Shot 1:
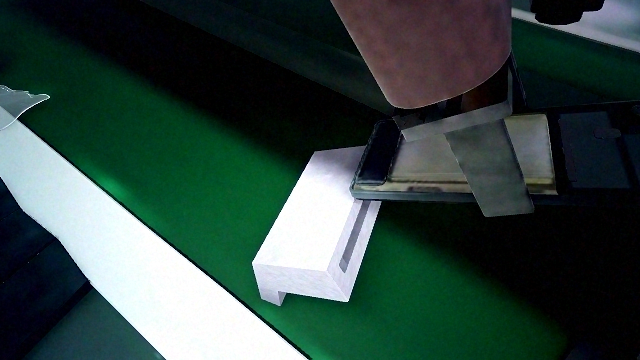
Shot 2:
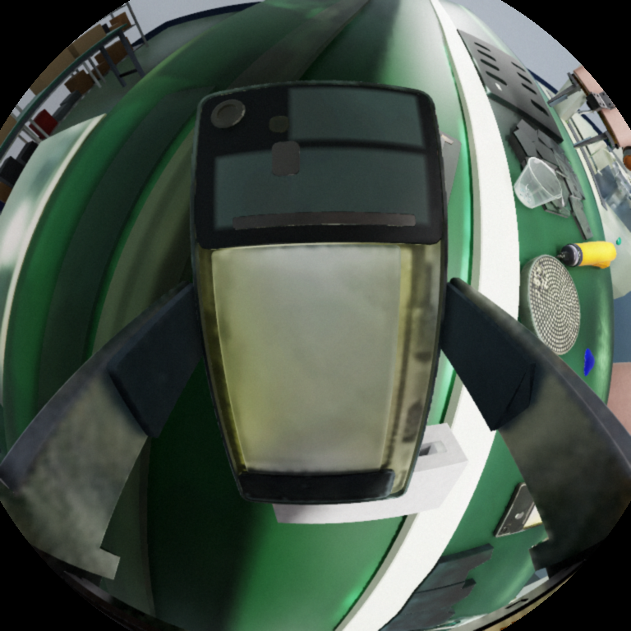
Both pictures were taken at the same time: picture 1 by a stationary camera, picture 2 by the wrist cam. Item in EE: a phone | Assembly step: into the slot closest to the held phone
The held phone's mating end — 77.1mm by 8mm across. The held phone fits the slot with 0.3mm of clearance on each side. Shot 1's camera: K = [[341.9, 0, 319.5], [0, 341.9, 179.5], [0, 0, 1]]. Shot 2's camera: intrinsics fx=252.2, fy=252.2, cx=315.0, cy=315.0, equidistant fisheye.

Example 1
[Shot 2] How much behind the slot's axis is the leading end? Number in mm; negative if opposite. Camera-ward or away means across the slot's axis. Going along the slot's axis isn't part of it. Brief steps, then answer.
Shot 2: leading end at (324, 499), slot at (374, 456)
Shot 1: leading end at (364, 156), slot at (362, 214)
Let g be the gap along the axis, d the offset away from shot 2's camera, and s the offset to the right in shot 2
s ≈ -21.4 mm
In shot 2 it looks -26.1 mm out along the axis: 0.64 g + 0.77 d + 0.09 s = -26.1
In shot 1 it looks 2.0 mm out along the axis: 0.9 g + 0.26 d - 0.36 s = 2.0
Solving: g = 3.6 mm, d = -34.4 mm
Answer: -34.4
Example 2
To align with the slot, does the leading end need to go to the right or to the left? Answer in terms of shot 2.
right
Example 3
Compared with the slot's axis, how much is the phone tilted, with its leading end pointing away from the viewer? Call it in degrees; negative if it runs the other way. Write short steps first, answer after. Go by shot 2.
If it were straight, the phone would be seen about 29° from end-on
It's seen about 35° from end-on
Its tail end leans 35 - 29 = 6° away from the viewer, so its leading end points toward the viewer
Answer: -6
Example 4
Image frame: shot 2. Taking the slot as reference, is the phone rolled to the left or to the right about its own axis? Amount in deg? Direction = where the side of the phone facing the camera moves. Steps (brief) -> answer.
Across its leading end, its midline runs from (246, 495) to (401, 491)
Matched to the slot, that would run from (246, 496) to (400, 491)
So it's rolled about 0°
Answer: 0 degrees
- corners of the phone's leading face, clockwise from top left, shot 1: (375, 121), (378, 129), (350, 198), (347, 190)
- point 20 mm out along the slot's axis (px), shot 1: (388, 214)
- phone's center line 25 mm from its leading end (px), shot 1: (399, 155)
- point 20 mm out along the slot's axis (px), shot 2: (379, 432)
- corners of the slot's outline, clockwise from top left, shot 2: (305, 453), (433, 442), (438, 452), (304, 465)
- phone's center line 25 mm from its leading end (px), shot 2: (324, 466)
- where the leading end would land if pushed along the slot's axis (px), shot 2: (324, 502)
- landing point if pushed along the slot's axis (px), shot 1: (359, 157)
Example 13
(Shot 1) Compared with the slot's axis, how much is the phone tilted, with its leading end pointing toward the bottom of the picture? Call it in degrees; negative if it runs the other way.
-3
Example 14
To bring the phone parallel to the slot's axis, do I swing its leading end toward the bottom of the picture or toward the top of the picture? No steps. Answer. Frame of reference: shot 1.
down
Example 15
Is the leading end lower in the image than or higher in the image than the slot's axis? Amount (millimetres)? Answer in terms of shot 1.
40.8 mm higher
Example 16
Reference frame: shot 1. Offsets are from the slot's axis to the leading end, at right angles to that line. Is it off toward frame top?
Yes
